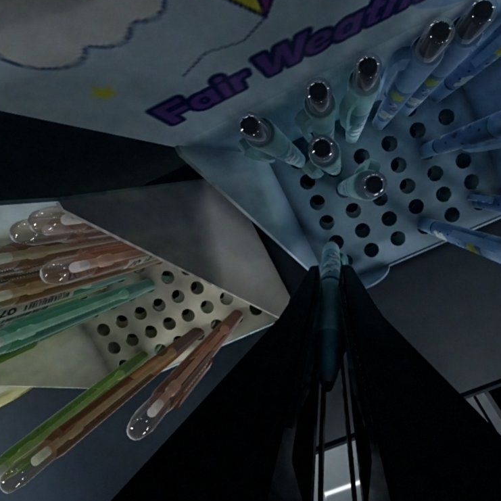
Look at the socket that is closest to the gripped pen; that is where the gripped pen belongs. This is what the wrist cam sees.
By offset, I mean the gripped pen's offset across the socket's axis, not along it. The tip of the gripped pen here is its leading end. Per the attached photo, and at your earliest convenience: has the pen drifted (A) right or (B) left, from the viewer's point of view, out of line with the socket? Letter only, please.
B
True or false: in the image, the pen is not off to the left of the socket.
False
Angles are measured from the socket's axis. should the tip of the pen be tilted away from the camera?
no
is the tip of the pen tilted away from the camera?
yes
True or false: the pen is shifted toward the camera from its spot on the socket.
False
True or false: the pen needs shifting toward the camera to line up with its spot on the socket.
True
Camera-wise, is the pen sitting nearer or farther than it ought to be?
farther
